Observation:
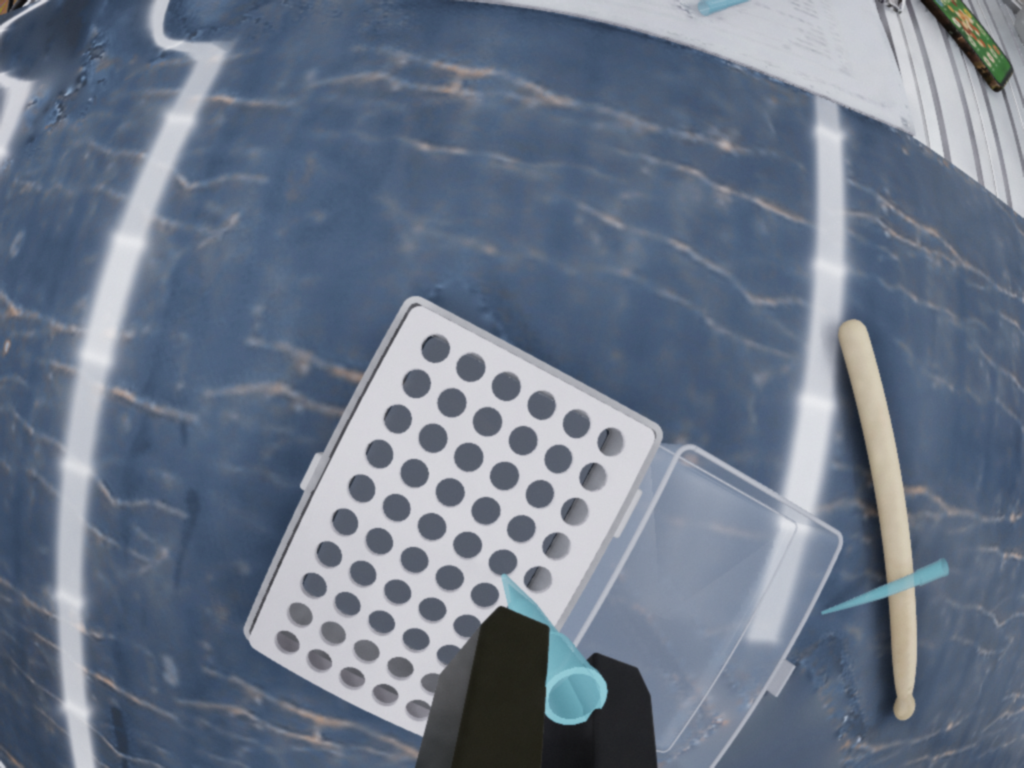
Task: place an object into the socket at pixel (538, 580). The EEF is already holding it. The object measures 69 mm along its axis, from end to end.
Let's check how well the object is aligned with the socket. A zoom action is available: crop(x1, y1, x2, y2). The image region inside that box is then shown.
crop(440, 500, 590, 650)
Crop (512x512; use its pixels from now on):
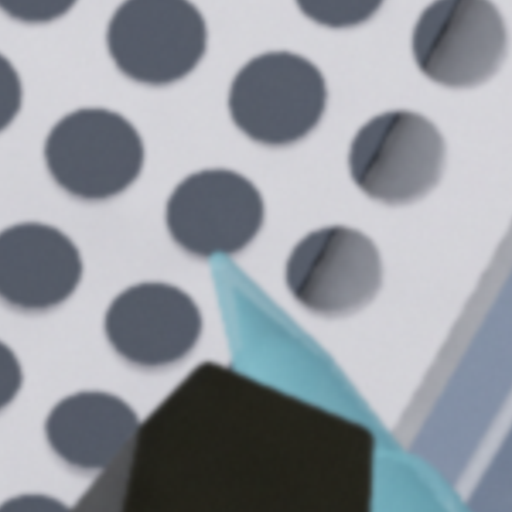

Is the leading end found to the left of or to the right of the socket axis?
Left

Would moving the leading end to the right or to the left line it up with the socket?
Right

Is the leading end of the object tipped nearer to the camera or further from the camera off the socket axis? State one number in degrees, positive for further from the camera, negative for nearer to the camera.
1

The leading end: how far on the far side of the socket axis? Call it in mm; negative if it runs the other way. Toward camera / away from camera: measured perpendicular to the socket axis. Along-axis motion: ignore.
-4

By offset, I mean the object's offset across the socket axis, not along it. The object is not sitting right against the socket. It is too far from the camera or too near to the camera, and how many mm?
Too near to the camera, by 4 mm.

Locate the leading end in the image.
(219, 261)

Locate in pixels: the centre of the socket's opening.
(335, 273)

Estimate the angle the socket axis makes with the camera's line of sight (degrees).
19°

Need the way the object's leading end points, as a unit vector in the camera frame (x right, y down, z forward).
[-0.15, 0.12, 0.98]

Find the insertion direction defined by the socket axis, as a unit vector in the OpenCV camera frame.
[-0.07, 0.08, 0.99]

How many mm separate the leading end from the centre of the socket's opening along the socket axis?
2 mm

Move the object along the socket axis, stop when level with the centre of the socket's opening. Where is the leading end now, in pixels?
(217, 255)

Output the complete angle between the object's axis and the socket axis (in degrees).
5°
